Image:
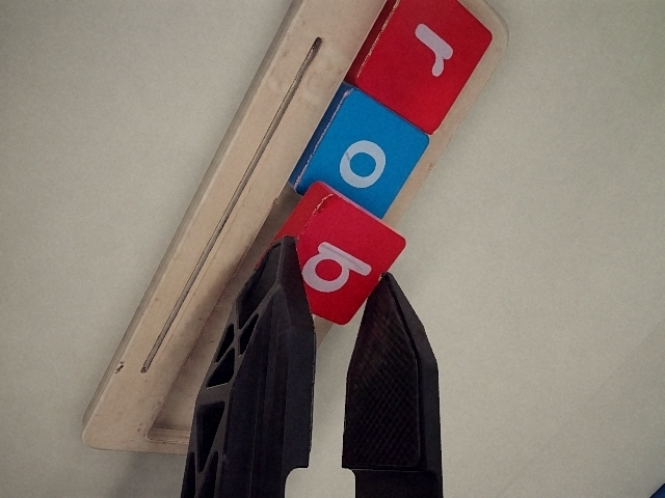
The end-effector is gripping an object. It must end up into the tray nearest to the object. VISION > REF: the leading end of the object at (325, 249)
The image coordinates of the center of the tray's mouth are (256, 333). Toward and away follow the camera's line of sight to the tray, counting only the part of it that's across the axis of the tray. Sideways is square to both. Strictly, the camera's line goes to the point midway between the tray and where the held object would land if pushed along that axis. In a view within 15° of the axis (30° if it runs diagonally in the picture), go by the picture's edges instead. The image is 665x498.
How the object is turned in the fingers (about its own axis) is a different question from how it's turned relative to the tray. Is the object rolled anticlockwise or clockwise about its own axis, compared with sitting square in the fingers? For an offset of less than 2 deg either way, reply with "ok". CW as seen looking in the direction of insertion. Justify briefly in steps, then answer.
Across its leading end, its midline runs from (293, 293) to (357, 204)
Square in the fingers, that would run from (298, 294) to (353, 201)
So it's rolled about 6° clockwise
=> Clockwise
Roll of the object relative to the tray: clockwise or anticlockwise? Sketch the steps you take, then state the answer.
Across its leading end, its midline runs from (293, 293) to (357, 204)
Matched to the tray, that would run from (298, 294) to (353, 201)
So it's rolled about 6° clockwise
=> Clockwise
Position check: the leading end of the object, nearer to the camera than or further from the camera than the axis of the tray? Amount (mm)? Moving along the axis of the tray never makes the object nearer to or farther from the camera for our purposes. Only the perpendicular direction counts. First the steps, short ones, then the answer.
Leading end at (325, 249), tray at (256, 333)
Gap along the axis ≈ 11.5 mm
Pushed straight in, it lands at (311, 232)
Its miss has a component of 59.9 px nearer to the camera
Scale that way ≈ 2.49 px/mm
Offset = 59.9 / 2.49 = 24.1 mm
=> Nearer, 24.1 mm
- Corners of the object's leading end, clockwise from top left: (315, 177), (394, 227), (332, 310), (248, 273)
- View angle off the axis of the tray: 41 deg
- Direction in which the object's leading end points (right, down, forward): [-0.40, -0.46, 0.79]
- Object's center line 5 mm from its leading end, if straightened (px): (331, 258)
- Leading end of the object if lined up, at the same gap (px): (266, 355)
